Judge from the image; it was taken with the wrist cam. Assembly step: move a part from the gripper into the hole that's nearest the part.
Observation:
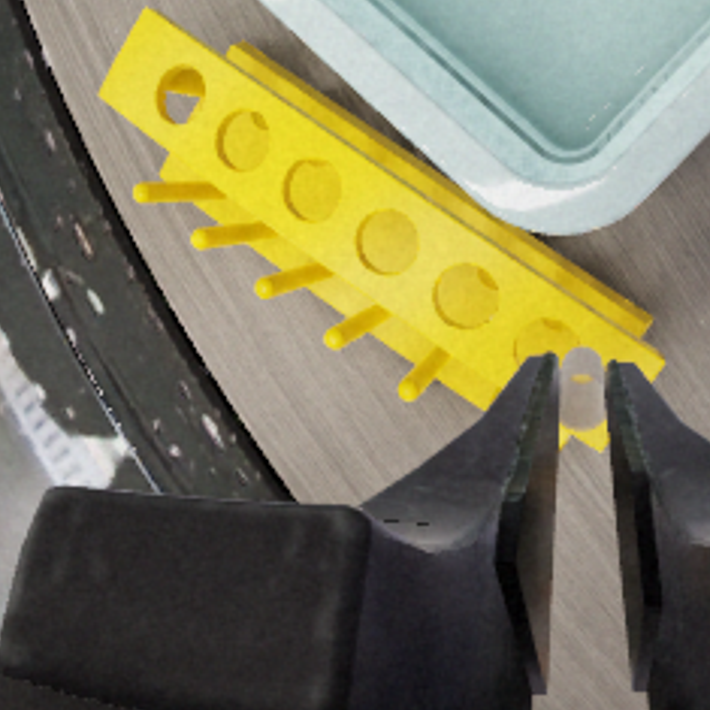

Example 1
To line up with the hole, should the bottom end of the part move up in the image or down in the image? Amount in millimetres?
Down, 1.5 mm
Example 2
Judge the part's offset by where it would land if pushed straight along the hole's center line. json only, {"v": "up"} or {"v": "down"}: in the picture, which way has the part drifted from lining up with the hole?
{"v": "up"}
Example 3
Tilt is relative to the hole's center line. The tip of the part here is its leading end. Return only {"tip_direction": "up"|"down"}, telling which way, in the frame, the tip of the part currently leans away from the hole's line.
{"tip_direction": "down"}
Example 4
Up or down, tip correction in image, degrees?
Up 8°
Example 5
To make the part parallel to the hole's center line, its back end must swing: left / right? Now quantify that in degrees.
Left, 1°
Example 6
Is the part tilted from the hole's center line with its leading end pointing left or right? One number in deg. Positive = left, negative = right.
1
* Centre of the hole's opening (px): (546, 351)
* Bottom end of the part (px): (582, 364)
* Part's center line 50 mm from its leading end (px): (581, 385)
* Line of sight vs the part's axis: 6°
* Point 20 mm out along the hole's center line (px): (542, 365)
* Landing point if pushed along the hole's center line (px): (583, 346)
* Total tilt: 8°
